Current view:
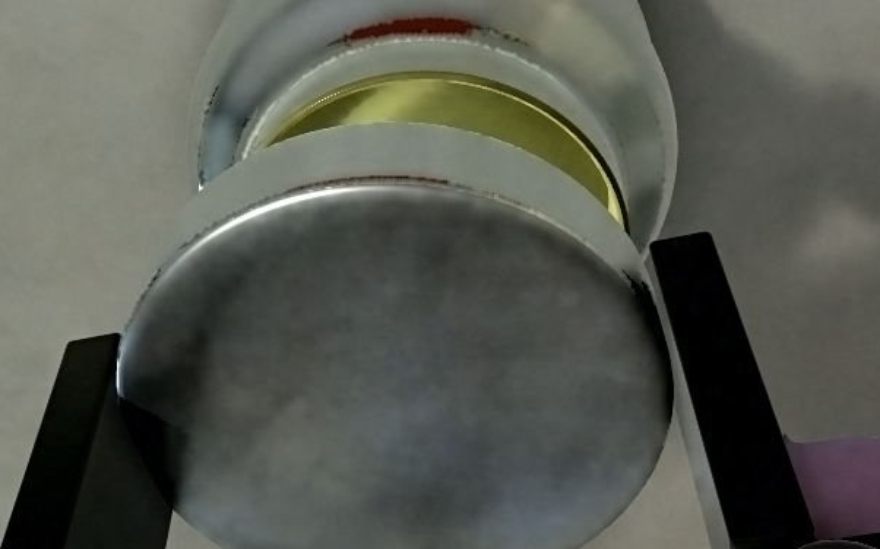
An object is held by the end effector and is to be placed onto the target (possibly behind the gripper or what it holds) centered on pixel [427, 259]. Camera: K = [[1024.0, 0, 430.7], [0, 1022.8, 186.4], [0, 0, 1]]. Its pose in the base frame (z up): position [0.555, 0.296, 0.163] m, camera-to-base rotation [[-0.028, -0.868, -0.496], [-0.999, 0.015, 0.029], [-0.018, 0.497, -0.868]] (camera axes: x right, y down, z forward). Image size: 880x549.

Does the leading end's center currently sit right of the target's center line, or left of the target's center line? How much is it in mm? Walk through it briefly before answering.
Leading end at (398, 348), target at (427, 259)
Gap along the axis ≈ 20.9 mm
Pushed straight on, it lands at (405, 255)
Its miss has a component of 22.5 px left
Scale that way ≈ 7.03 px/mm
Offset = 22.5 / 7.03 = 3.2 mm
Answer: left, 3.2 mm
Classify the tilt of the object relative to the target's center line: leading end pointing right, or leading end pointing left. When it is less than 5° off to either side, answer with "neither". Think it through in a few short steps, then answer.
Leading end at (398, 348)
10 mm back along its center line: (395, 403)
If it were straight, that would be at (394, 402)
The difference has a component of 0.5 px right
At about 8.62 px/mm, that's 0.5 / 8.62 = 0.1 mm
Its tail end leans asin(0.1 / 10) = 1° that way, so its leading end points left
Answer: neither
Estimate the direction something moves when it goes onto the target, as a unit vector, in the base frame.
[0.00, 0.00, -1.00]
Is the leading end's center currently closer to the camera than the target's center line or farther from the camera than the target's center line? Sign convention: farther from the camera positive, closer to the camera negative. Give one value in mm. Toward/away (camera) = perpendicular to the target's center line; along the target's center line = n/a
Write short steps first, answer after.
Leading end at (398, 348), target at (427, 259)
Gap along the axis ≈ 20.9 mm
Pushed straight on, it lands at (405, 255)
Its miss has a component of 3.2 px closer to the camera
Scale that way ≈ 5.85 px/mm
Offset = 3.2 / 5.85 = 0.5 mm
Answer: -0.5
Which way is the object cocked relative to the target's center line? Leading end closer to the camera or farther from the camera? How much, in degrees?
closer, 1°
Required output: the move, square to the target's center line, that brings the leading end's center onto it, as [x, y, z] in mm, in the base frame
[-0.8, -3.1, 0.0]
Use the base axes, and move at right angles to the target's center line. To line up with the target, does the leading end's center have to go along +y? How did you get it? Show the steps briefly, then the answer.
Move right ≈ 3.2 mm, along [-0.08, -1.00, 0.00]
Move farther from the camera ≈ 0.5 mm, along [-1.00, 0.08, 0.00]
y: 3.2 × -1.0 + 0.5 × 0.08 = -3.2 mm
Answer: no
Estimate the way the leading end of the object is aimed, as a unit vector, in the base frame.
[0.02, 0.00, -1.00]
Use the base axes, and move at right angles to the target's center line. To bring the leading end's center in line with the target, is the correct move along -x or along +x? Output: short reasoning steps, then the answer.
Move right ≈ 3.2 mm, along [-0.08, -1.00, 0.00]
Move farther from the camera ≈ 0.5 mm, along [-1.00, 0.08, 0.00]
x: 3.2 × -0.08 + 0.5 × -1.0 = -0.8 mm
Answer: -x
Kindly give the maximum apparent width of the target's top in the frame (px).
407 px
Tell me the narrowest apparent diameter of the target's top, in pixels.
339 px
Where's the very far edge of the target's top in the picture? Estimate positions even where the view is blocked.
(418, 413)
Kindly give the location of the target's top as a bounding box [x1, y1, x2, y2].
[225, 73, 632, 413]
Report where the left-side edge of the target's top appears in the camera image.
(223, 248)
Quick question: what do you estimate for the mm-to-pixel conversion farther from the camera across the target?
5.8
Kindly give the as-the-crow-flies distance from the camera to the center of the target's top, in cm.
14.6 cm
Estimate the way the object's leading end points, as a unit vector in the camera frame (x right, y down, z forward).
[0.01, -0.51, 0.86]
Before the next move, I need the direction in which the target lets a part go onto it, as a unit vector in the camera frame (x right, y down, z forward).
[0.02, -0.50, 0.87]
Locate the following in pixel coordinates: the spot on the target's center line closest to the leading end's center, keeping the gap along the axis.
(424, 352)
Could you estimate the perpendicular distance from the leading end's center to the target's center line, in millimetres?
3.2 mm
